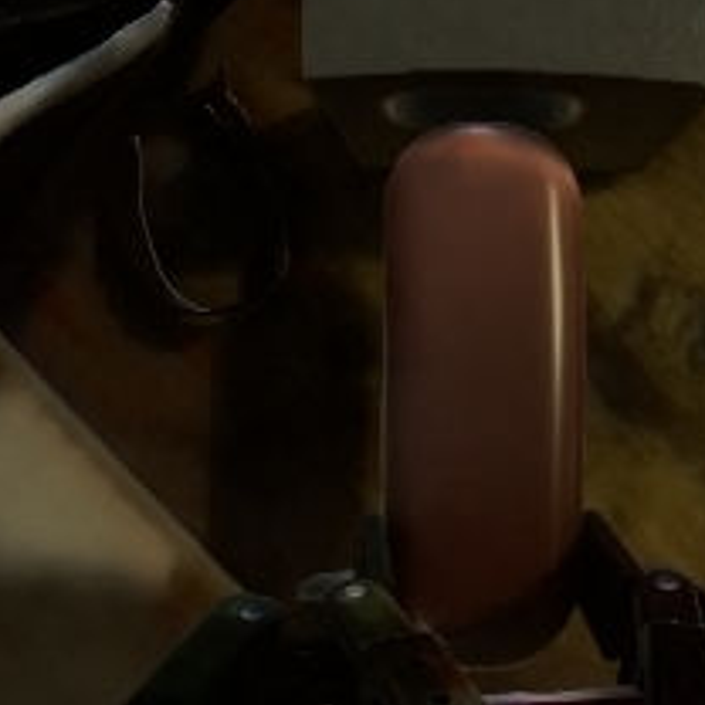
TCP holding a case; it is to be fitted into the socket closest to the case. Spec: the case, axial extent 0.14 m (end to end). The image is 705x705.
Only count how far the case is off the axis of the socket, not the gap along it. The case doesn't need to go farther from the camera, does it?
Yes, it does.
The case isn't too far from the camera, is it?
No, it isn't.
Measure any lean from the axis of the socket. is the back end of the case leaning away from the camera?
no
